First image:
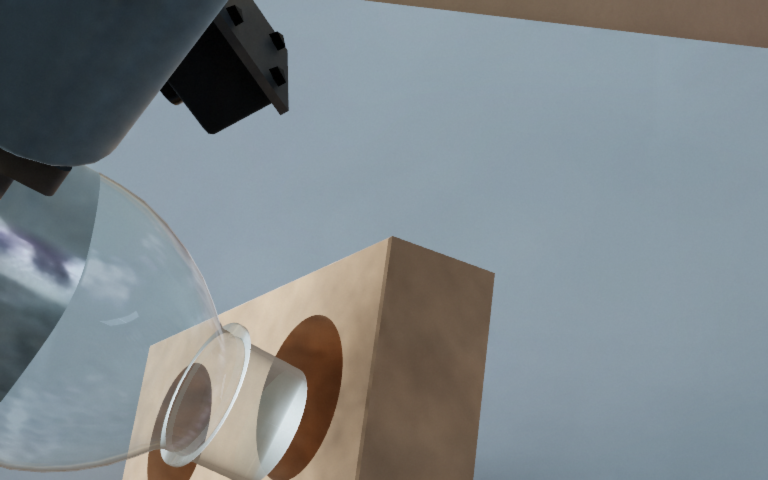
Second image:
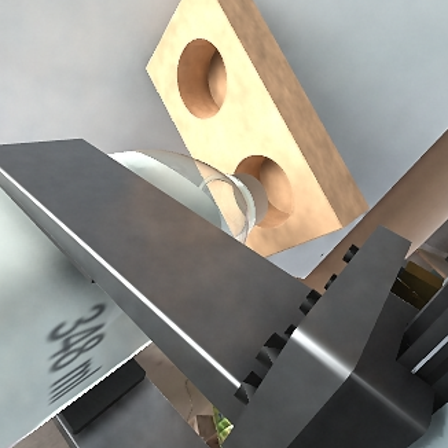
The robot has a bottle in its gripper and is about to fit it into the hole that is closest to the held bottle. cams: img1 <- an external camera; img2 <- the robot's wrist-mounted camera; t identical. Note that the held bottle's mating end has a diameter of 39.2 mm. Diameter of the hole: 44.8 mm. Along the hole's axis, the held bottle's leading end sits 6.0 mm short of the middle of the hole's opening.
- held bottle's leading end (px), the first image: (270, 425)
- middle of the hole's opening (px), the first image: (297, 396)
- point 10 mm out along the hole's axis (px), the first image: (264, 387)
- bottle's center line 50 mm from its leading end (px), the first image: (100, 342)
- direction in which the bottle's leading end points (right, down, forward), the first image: [0.79, 0.46, 0.40]
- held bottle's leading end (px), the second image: (243, 200)
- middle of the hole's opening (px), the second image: (260, 192)
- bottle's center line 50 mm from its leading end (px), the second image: (187, 224)
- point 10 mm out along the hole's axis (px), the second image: (249, 197)
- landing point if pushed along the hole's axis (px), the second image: (250, 197)
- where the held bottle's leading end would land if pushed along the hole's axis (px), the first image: (290, 431)
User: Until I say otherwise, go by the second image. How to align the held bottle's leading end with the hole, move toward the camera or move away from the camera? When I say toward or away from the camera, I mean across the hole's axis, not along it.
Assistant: toward
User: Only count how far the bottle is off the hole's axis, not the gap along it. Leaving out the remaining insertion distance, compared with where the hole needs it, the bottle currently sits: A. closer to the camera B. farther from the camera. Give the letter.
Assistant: B
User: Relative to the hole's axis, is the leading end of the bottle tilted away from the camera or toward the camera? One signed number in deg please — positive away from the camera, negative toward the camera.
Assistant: 10
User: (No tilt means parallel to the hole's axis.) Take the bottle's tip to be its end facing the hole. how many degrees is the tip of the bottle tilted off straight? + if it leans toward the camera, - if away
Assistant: -10°
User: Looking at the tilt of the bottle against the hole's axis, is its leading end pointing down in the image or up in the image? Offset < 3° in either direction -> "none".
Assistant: none
